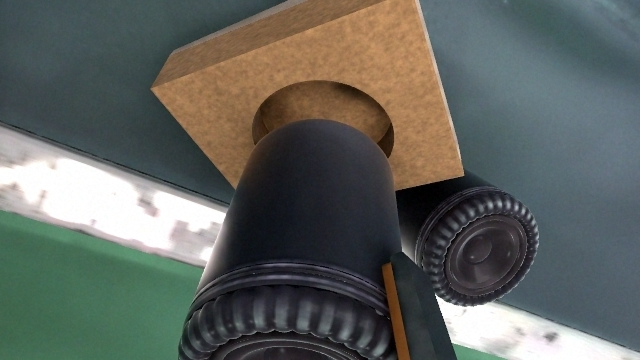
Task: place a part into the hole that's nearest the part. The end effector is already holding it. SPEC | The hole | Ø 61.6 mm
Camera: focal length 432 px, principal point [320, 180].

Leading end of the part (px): [319, 179]
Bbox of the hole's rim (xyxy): [252, 80, 394, 187]
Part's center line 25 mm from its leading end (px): [314, 220]
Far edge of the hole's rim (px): [317, 186]
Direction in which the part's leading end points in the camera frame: [0.08, -0.60, 0.80]
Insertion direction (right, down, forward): [0.08, -0.74, 0.67]
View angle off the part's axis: 37°
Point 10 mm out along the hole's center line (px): [320, 156]
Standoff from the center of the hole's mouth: 19 mm
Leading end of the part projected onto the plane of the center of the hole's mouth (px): [322, 147]
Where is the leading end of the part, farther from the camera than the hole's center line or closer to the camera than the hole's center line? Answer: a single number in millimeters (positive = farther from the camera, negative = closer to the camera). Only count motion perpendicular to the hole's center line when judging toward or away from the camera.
4
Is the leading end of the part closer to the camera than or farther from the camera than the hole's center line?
Farther
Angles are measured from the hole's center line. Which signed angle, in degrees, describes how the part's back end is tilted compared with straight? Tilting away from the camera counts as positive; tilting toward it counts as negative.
-11°
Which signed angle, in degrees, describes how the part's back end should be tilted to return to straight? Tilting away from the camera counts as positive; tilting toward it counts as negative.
+11°
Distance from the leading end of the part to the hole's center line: 5 mm
